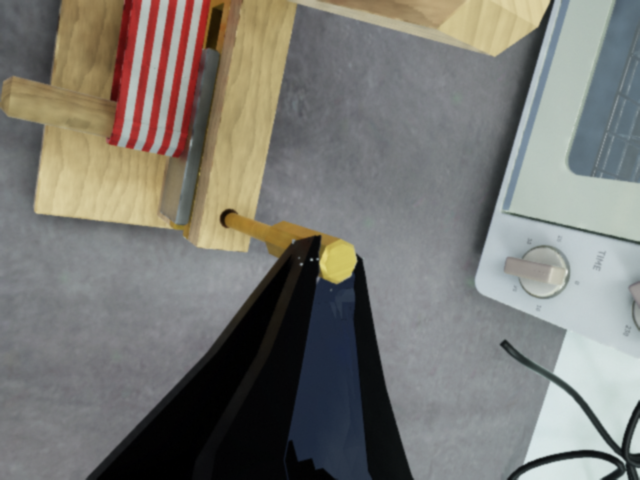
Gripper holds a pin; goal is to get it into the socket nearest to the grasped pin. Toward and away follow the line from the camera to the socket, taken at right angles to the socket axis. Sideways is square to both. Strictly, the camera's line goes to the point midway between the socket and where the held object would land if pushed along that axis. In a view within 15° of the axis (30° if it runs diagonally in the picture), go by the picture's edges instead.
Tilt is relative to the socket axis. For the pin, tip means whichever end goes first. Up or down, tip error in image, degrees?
Down 3°

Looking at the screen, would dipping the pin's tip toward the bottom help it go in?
No

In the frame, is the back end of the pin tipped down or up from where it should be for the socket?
up
